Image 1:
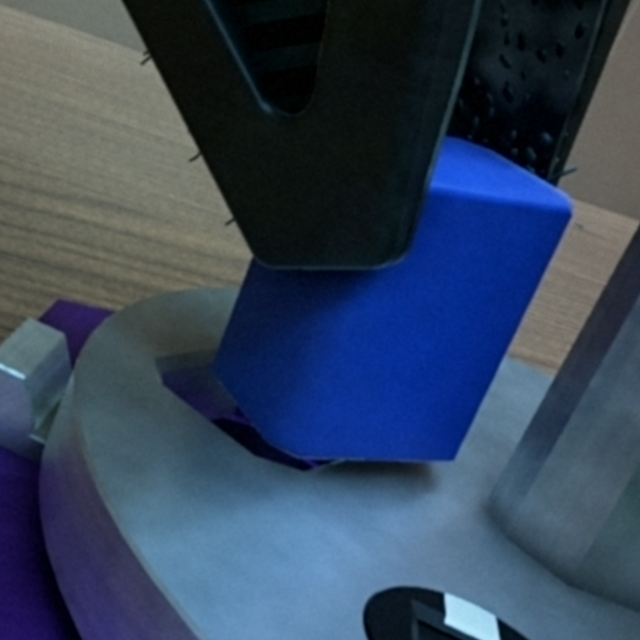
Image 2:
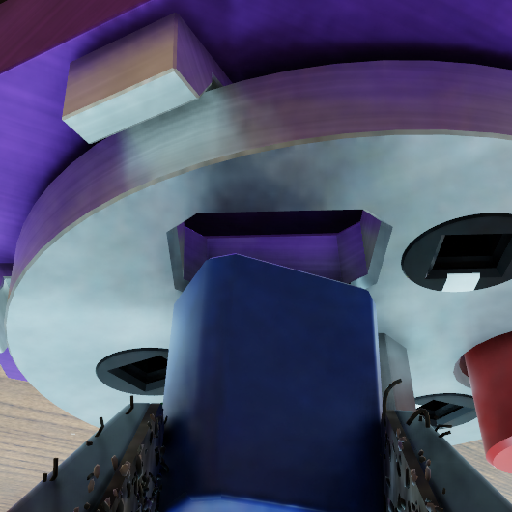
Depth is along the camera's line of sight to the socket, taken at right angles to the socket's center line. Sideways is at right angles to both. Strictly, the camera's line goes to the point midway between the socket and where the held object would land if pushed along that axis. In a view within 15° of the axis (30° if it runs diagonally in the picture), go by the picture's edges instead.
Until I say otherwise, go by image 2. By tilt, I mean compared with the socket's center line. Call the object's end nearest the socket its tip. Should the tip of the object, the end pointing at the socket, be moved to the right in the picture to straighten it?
No
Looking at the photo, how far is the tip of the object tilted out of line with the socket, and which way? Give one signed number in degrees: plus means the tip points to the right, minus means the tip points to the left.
4°
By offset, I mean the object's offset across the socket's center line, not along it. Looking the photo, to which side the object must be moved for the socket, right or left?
Right
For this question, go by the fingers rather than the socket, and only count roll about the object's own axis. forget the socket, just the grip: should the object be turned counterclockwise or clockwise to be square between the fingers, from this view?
counterclockwise
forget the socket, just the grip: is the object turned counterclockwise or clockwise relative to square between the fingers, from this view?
clockwise
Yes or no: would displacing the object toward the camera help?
Yes
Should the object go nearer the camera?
Yes
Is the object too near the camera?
No
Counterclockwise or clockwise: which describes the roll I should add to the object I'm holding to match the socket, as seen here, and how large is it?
Counterclockwise, 23°.
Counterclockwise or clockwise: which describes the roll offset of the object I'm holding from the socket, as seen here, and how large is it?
Clockwise, 23°.
